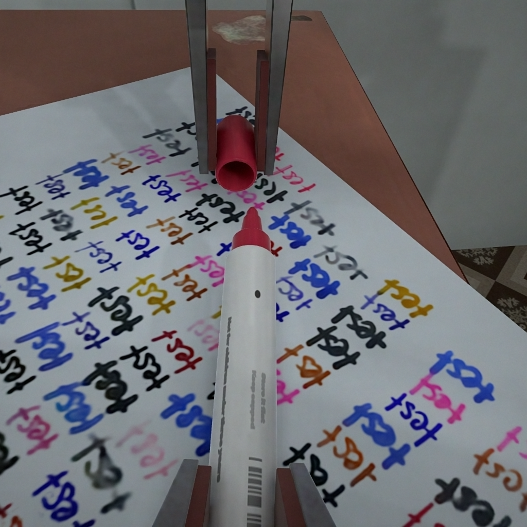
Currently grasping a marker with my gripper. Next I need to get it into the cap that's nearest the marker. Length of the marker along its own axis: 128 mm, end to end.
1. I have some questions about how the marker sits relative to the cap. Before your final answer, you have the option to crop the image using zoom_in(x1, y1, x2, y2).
zoom_in(160, 140, 320, 300)
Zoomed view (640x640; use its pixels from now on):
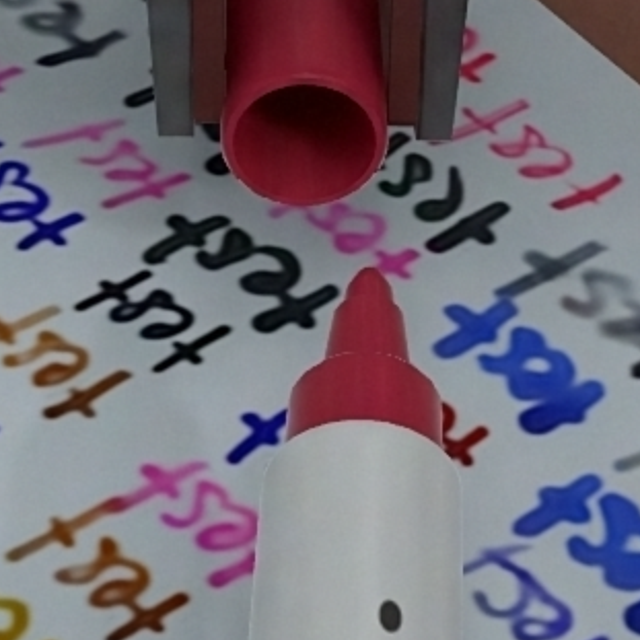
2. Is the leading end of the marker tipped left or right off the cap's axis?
right
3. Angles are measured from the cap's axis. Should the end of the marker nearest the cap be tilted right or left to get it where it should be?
left
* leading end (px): (370, 270)
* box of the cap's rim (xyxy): [232, 84, 376, 199]
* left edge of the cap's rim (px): (232, 146)
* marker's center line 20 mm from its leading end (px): (364, 427)
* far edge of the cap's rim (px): (308, 199)
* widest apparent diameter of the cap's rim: 144 px
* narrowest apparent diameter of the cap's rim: 115 px
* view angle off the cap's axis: 37.8°
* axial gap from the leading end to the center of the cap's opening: 19.2 mm
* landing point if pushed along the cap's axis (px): (362, 139)
